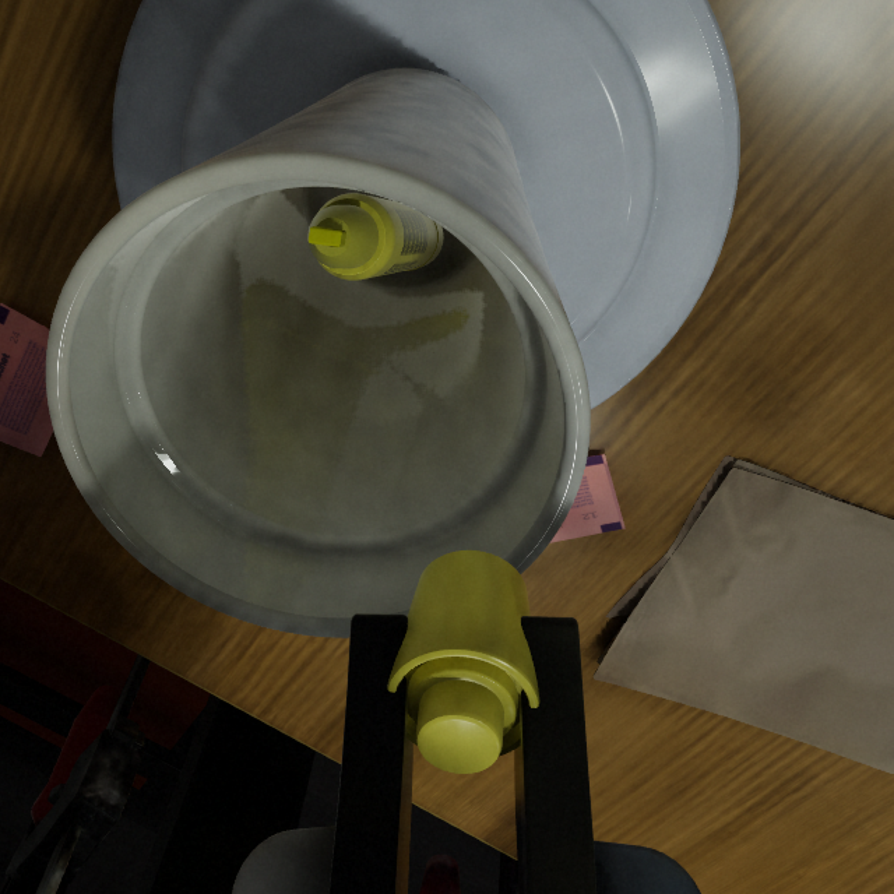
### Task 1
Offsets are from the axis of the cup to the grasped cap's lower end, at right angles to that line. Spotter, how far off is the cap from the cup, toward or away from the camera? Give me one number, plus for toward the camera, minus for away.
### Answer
-2.3 mm
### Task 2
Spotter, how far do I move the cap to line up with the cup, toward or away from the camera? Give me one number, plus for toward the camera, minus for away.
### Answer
+2.3 mm
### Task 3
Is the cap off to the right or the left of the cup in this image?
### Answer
The right
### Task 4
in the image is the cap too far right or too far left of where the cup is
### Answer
too far right
